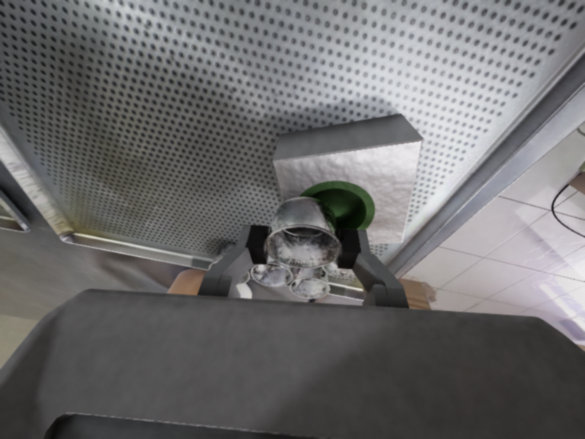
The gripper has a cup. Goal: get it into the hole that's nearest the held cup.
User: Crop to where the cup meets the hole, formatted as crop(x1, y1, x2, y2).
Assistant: crop(230, 110, 410, 290)
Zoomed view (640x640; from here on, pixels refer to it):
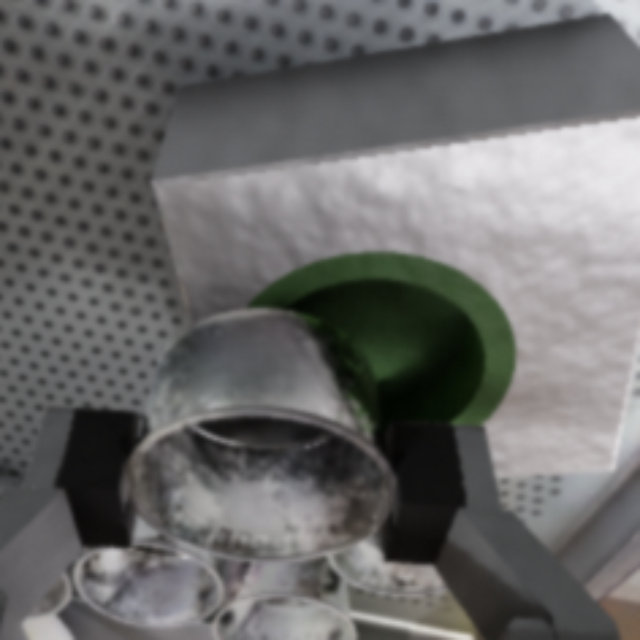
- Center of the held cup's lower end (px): [264, 384]
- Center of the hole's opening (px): [365, 373]
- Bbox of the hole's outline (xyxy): [251, 278, 484, 451]
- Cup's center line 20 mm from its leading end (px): [259, 476]
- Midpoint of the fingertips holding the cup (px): [261, 431]
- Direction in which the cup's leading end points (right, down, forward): [0.07, -0.75, 0.66]
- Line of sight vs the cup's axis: 48 degrees
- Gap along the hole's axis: 4.6 mm
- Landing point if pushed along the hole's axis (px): [265, 367]
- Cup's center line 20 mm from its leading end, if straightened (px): [259, 468]
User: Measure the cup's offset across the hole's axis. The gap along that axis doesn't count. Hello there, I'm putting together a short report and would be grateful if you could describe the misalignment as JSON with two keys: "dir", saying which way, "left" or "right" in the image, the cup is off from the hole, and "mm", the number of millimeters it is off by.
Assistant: {"dir": "left", "mm": 18.1}
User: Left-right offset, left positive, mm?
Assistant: 18.1 mm
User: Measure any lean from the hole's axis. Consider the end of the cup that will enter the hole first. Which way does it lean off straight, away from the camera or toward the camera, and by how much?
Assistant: Toward the camera, 6°
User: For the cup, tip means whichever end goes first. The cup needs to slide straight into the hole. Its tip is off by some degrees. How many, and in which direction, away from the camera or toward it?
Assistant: 6 degrees, toward the camera.
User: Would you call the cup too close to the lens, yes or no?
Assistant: Yes
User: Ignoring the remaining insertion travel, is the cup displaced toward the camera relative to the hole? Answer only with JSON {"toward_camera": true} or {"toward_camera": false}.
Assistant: {"toward_camera": true}
